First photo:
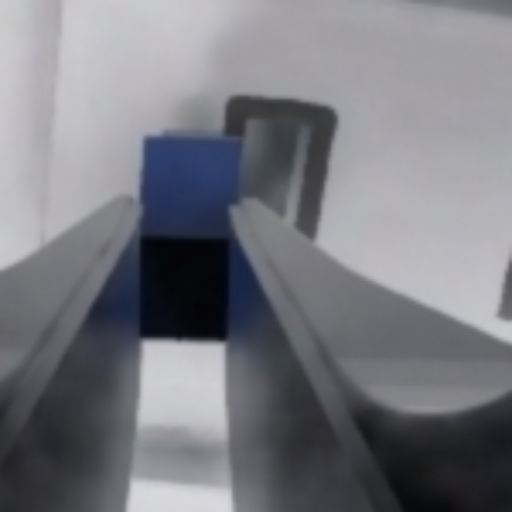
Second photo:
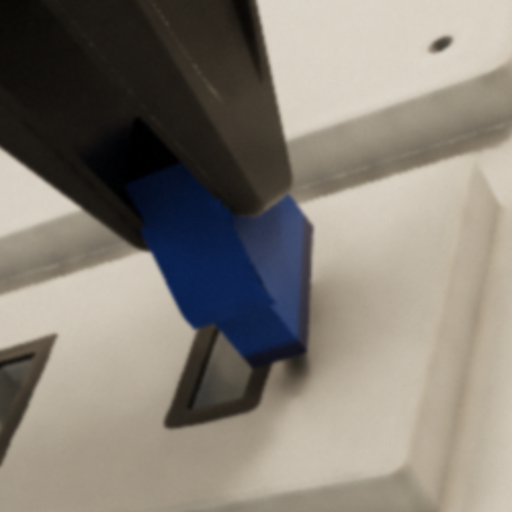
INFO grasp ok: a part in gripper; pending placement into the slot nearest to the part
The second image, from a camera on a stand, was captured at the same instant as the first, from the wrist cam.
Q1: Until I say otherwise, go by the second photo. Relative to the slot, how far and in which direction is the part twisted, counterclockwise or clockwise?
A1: It's twisted 5.7° counterclockwise.

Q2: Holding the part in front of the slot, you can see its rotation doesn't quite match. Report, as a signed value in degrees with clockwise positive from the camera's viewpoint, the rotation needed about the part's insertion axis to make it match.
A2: +5.7 degrees

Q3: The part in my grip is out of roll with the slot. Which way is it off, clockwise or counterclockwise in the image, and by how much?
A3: Counterclockwise, by 5.7°.

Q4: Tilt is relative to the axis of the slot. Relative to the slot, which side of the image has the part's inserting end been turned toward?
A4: Right

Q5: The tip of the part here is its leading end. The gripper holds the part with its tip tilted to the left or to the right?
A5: The tip is tilted to the right.

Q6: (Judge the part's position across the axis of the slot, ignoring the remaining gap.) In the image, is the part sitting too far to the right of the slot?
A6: Yes

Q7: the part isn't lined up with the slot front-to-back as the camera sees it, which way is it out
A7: forward, toward the camera

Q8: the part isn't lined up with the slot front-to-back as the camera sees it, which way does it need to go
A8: back, away from the camera

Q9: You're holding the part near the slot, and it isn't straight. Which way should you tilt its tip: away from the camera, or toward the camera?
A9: toward
